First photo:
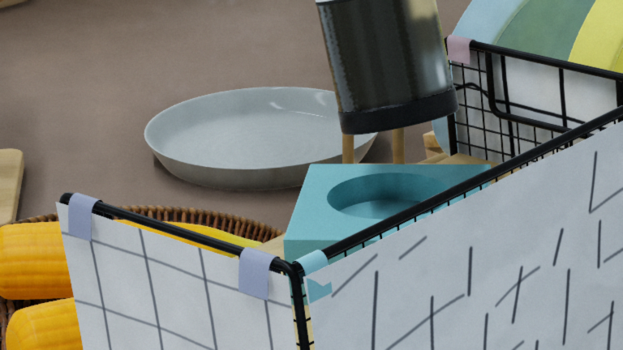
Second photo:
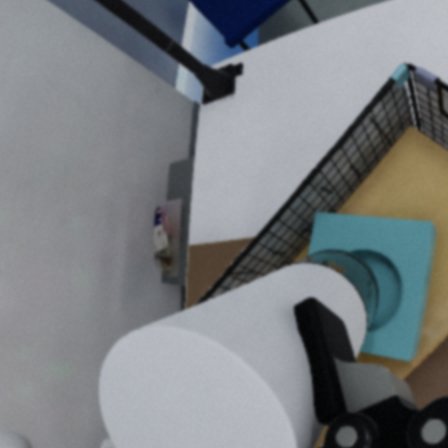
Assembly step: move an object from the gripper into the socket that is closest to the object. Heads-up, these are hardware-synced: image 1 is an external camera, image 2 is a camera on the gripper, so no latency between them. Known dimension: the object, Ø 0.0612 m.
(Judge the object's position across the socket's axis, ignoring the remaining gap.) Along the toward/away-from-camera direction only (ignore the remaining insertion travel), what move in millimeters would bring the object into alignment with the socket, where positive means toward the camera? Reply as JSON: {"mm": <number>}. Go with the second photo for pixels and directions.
{"mm": 7}

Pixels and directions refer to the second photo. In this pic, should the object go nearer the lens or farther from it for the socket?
Nearer

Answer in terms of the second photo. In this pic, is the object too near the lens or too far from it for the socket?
Too far

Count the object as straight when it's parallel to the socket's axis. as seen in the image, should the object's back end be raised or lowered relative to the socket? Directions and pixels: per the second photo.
it should be raised.

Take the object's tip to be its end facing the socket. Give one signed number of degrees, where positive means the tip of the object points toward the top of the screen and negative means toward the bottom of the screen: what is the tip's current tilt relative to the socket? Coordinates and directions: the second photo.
13

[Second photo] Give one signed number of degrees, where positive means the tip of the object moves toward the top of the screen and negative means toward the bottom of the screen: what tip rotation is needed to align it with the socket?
-13

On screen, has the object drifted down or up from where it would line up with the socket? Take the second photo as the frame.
Down

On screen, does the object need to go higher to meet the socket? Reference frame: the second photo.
Yes

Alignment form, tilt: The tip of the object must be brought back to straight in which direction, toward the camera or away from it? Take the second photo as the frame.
The tip must be brought back 11° toward the camera.

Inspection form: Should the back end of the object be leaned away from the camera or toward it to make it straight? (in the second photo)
The back end should be leaned 11° away from the camera.
